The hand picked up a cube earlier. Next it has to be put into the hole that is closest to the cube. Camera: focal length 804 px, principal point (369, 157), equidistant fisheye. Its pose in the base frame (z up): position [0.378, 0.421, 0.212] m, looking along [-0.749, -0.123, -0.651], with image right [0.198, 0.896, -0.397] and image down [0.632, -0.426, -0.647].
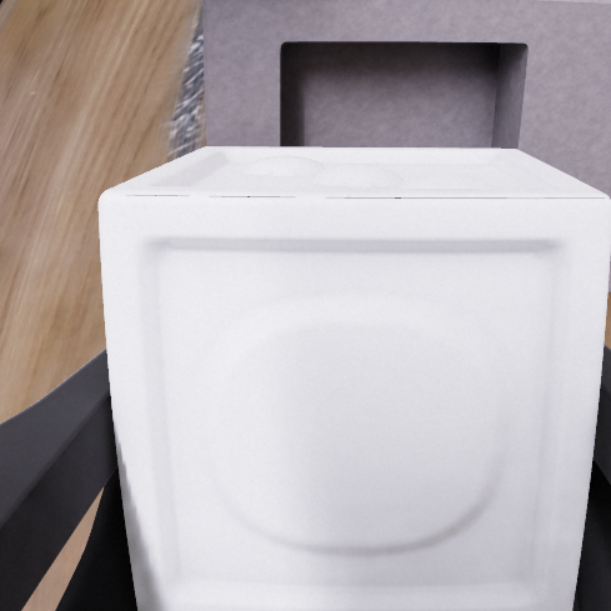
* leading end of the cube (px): (359, 304)
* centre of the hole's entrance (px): (401, 160)
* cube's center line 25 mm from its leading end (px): (357, 355)
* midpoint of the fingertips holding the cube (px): (359, 345)
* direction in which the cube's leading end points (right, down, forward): [0.00, -0.10, 0.99]
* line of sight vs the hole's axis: 25°
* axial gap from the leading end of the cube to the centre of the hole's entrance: 48 mm
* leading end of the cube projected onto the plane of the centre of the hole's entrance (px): (330, 187)

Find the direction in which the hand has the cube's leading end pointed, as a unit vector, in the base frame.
[-0.81, -0.08, -0.58]

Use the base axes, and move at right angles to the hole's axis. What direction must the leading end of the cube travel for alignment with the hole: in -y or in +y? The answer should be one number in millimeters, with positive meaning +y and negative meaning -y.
+17

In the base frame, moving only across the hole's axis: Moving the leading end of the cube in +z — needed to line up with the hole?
no

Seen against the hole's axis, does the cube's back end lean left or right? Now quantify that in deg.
2° left

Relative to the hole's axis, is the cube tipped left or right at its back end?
left

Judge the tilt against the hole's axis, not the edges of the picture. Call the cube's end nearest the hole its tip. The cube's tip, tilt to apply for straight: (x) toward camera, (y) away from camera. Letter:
x

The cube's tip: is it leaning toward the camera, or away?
away
